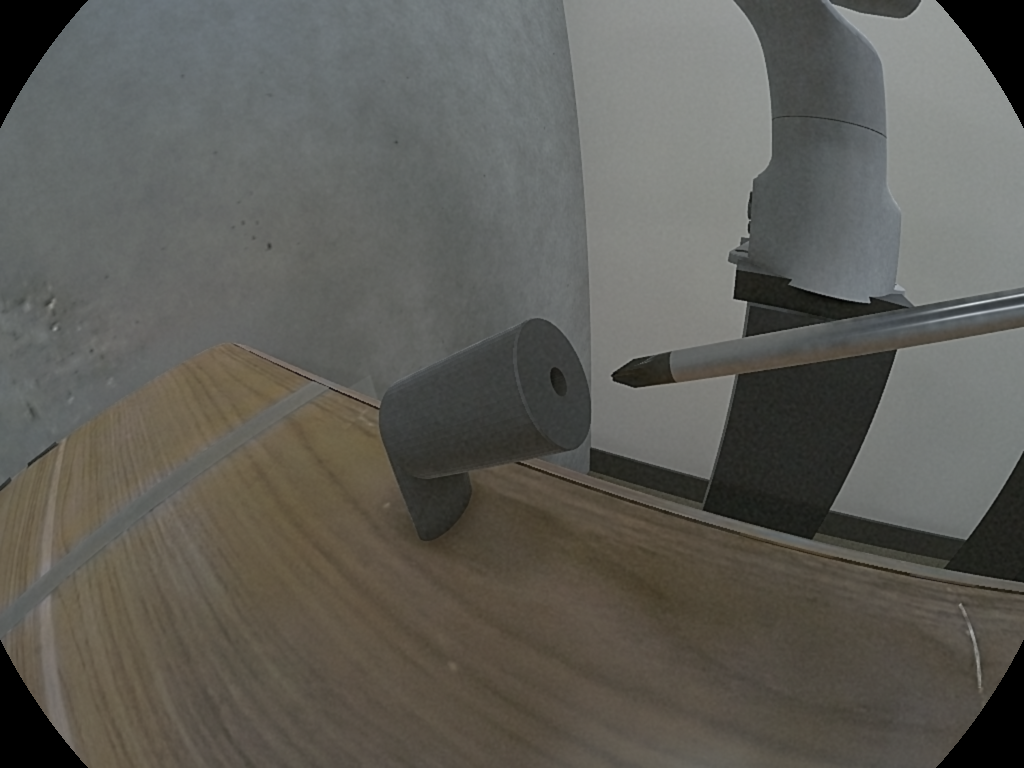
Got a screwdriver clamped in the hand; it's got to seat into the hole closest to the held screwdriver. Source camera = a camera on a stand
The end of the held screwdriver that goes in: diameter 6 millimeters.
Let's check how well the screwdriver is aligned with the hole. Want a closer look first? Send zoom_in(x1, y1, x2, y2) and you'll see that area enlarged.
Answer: zoom_in(500, 280, 710, 490)
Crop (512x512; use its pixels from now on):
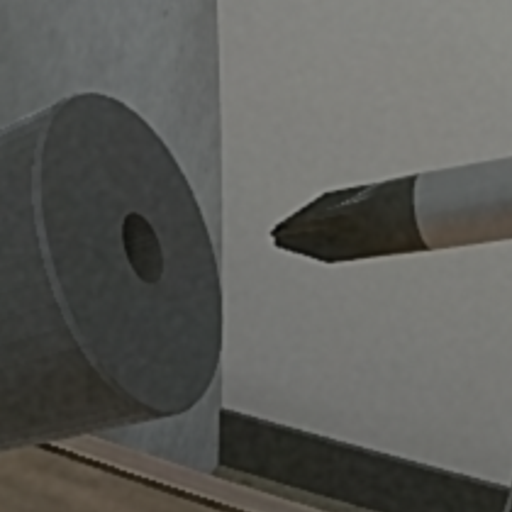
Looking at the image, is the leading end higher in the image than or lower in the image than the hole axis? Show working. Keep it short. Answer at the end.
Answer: Leading end at (275, 236), hole at (143, 248)
Gap along the axis ≈ 11.9 mm
Pushed straight in, it lands at (155, 274)
Its miss has a component of 28.5 px toward the bottom of the picture
Scale that way ≈ 11.24 px/mm
Offset = 28.5 / 11.24 = 2.5 mm
Answer: Lower
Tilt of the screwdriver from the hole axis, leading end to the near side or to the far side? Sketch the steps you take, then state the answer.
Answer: If it were straight, the screwdriver would be seen about 70° from end-on
It's seen about 60° from end-on
Its rear end leans 70 - 60 = 10° to the near side, so its leading end points to the far side
Answer: Far side
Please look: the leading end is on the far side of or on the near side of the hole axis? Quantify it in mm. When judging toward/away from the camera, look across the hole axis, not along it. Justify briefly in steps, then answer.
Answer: Leading end at (275, 236), hole at (143, 248)
Gap along the axis ≈ 11.9 mm
Pushed straight in, it lands at (155, 274)
Its miss has a component of 4.2 px to the far side
Scale that way ≈ 5.2 px/mm
Offset = 4.2 / 5.2 = 0.8 mm
Answer: 0.8 mm to the far side
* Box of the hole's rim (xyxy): [122, 212, 162, 284]
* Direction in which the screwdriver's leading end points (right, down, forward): [-0.70, 0.12, 0.70]
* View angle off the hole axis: 62°
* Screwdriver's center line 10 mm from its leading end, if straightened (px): (385, 200)
